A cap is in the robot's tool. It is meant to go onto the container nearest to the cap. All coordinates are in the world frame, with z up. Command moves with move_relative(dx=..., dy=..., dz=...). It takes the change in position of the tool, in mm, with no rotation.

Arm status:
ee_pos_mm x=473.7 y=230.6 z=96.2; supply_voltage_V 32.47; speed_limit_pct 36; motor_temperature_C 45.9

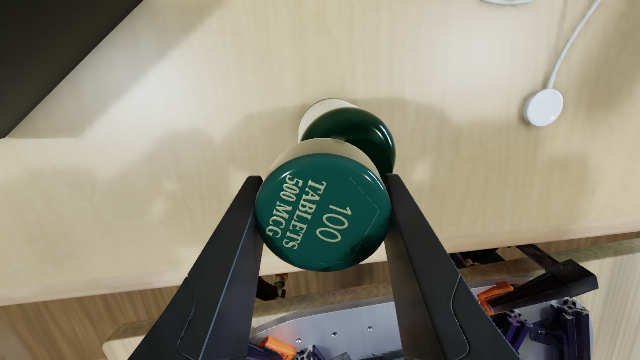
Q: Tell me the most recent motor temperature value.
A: 45.9 C

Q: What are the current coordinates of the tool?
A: x=473.7 y=230.6 z=96.2

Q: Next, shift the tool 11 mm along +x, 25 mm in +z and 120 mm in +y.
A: move_relative(dx=11.0, dy=120.0, dz=25.0)
